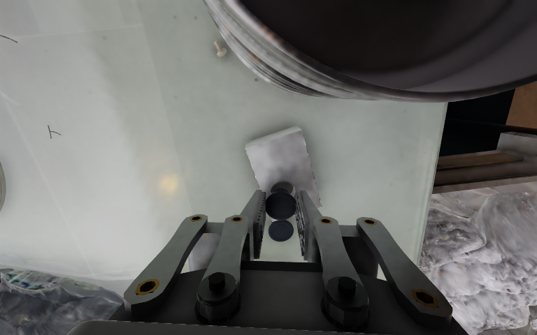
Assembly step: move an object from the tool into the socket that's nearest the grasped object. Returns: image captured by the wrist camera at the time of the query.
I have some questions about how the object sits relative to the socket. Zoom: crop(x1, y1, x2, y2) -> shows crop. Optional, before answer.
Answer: crop(230, 140, 330, 240)
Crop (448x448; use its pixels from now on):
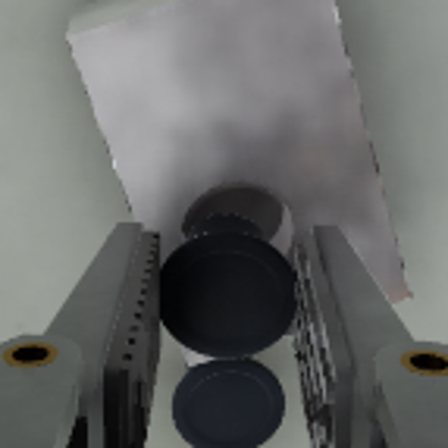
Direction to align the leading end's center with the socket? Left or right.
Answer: Right
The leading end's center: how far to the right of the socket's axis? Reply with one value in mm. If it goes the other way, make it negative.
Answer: -3
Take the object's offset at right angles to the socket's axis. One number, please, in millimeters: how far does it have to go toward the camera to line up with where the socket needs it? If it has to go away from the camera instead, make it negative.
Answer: +1 mm
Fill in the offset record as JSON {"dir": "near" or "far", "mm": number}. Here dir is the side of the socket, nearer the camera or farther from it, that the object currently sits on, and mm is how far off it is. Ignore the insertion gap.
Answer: {"dir": "far", "mm": 1}
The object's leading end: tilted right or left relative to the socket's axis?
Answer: Right
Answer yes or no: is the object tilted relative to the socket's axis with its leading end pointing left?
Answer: No
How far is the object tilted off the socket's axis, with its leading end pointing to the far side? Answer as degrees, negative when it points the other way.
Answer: 0
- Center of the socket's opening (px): (237, 233)
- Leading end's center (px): (226, 251)
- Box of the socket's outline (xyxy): [181, 181, 292, 282]
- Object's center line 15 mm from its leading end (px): (226, 293)
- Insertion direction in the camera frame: [-0.06, -0.33, 0.94]
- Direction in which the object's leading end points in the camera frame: [0.05, -0.36, 0.93]
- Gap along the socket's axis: 3 mm
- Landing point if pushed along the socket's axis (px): (224, 243)
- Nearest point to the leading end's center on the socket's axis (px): (239, 240)
